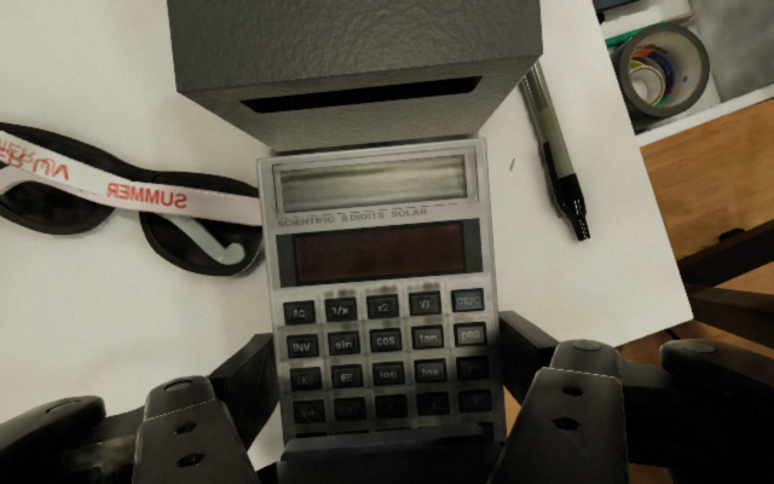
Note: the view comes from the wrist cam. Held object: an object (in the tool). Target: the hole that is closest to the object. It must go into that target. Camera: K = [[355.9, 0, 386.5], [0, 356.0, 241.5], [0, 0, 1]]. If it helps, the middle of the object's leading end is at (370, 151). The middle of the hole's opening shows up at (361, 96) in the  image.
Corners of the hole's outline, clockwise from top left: (238, 100), (483, 75), (474, 92), (256, 114)
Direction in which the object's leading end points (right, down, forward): [-0.08, -1.00, -0.04]
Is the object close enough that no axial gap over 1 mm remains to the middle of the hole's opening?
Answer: No
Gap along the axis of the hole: 17.2 mm
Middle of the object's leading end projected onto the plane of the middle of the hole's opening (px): (365, 96)
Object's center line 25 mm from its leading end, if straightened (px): (377, 230)
